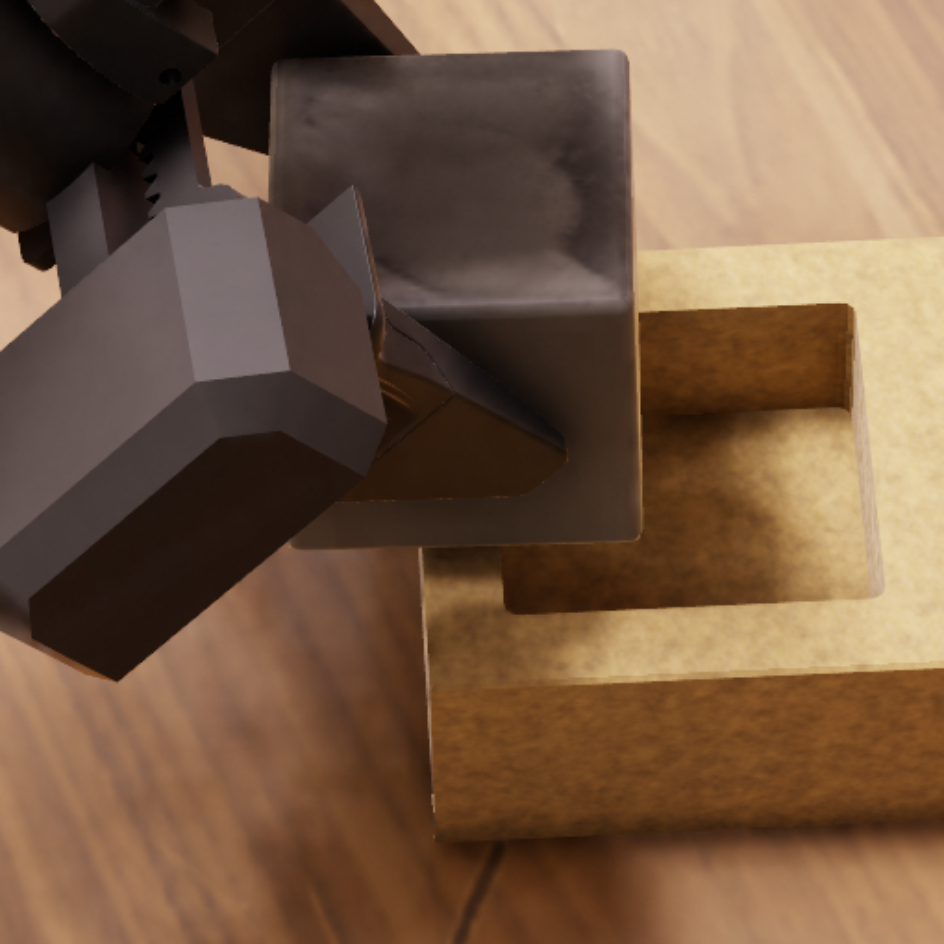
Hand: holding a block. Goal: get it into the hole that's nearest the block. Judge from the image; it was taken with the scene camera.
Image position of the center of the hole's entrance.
(682, 456)

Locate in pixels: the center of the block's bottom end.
(464, 419)

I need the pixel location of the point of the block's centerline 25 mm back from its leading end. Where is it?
(457, 308)

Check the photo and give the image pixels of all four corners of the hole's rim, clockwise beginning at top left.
(485, 319), (854, 301), (886, 598), (504, 615)

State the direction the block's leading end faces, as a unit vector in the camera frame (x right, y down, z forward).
[0.07, 0.69, 0.72]

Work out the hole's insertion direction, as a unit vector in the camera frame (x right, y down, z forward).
[0.04, 0.64, 0.77]

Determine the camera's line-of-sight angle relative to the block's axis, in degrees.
42

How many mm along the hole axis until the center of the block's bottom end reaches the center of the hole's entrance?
5.6 mm

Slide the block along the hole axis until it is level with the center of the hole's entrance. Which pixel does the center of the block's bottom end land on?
(465, 442)

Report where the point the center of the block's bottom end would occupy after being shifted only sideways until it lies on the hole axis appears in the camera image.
(682, 433)

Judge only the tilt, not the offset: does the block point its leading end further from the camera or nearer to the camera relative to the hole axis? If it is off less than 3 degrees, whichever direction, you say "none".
nearer

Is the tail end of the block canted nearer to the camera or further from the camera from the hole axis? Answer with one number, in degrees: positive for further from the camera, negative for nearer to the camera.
+4

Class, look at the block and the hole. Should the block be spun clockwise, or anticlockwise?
anticlockwise

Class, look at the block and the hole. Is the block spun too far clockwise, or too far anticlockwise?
clockwise

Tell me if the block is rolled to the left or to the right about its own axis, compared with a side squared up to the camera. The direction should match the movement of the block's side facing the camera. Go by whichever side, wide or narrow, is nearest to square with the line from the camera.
left

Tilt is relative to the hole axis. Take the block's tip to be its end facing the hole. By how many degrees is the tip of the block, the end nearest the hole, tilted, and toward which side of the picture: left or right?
2° to the right

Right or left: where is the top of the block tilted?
left

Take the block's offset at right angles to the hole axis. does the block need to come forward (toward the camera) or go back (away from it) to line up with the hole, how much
forward, 3.0 mm

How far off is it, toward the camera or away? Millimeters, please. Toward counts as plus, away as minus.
-3.0 mm

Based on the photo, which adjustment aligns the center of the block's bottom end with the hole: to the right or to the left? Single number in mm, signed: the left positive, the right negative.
-33.3

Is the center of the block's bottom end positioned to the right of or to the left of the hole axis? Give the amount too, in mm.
33.3 mm left
